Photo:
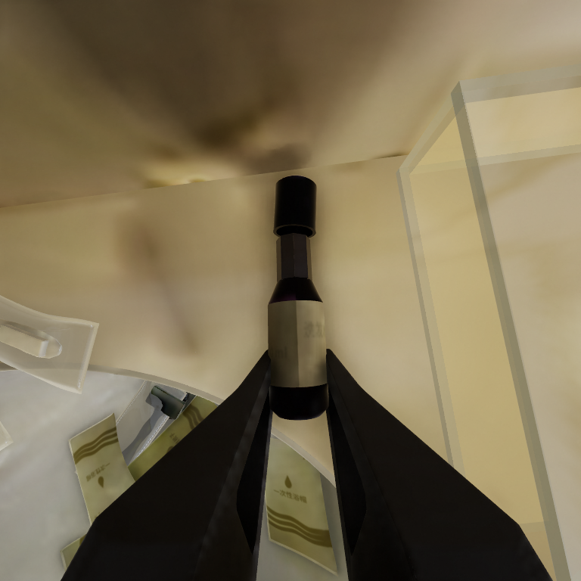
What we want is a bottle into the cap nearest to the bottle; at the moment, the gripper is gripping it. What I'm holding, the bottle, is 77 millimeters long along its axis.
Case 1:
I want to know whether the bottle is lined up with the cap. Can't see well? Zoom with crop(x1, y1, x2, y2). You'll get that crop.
crop(220, 220, 380, 380)
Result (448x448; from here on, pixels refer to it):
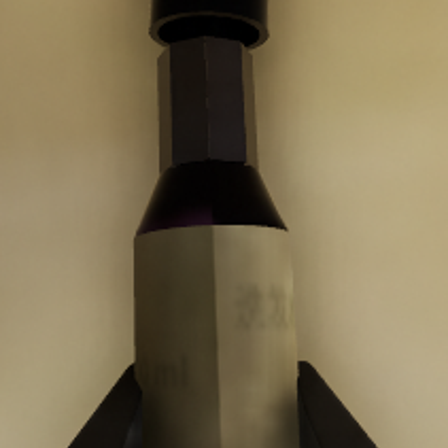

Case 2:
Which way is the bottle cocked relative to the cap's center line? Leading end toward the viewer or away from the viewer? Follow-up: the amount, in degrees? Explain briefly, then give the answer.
If it were straight, the bottle would be seen about 71° from end-on
It's seen about 65° from end-on
Its back end leans 71 - 65 = 6° toward the viewer, so its leading end points away from the viewer
So: away, 6 degrees

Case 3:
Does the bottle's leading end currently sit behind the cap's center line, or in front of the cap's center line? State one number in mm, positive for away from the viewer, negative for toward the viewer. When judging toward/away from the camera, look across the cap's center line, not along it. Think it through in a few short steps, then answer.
Leading end at (204, 57), cap at (208, 35)
Gap along the axis ≈ 4.2 mm
Pushed straight in, it lands at (205, 34)
Its miss has a component of 0.8 px toward the viewer
Scale that way ≈ 2.05 px/mm
Offset = 0.8 / 2.05 = 0.4 mm
So: -0.4
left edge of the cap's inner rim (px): (157, 33)
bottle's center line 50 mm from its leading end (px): (215, 352)
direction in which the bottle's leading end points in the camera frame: [-0.03, -0.98, 0.22]
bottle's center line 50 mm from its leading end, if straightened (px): (195, 349)
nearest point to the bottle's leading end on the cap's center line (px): (208, 58)
